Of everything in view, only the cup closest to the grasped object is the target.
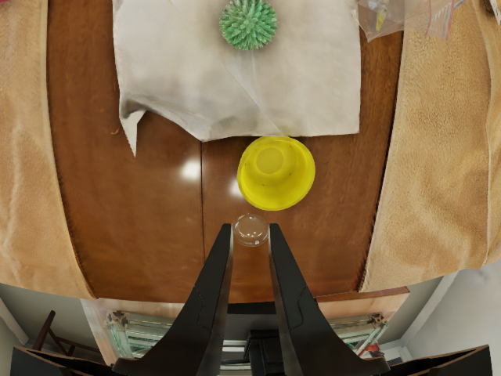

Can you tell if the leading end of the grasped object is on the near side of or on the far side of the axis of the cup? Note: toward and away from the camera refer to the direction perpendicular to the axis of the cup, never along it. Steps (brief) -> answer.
Leading end at [250, 227], cup at [277, 176]
Gap along the axis ≈ 66.4 mm
Pushed straight in, it lands at [240, 175]
Its miss has a component of 13.4 px to the near side
Scale that way ≈ 1.25 px/mm
Offset = 13.4 / 1.25 = 10.7 mm
Answer: Near side
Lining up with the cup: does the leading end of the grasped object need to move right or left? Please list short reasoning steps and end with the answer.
Leading end at [250, 227], cup at [277, 176]
Gap along the axis ≈ 66.4 mm
Pushed straight in, it lands at [240, 175]
Its miss has a component of 34.6 px left
Scale that way ≈ 1.37 px/mm
Offset = 34.6 / 1.37 = 25.3 mm
Answer: Right
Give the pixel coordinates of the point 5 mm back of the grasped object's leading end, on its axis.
[251, 233]
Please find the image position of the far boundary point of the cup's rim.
[287, 206]
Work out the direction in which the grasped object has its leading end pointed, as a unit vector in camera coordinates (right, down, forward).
[-0.05, -0.43, 0.90]
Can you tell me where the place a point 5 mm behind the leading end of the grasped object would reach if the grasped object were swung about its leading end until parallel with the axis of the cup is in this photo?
[251, 233]
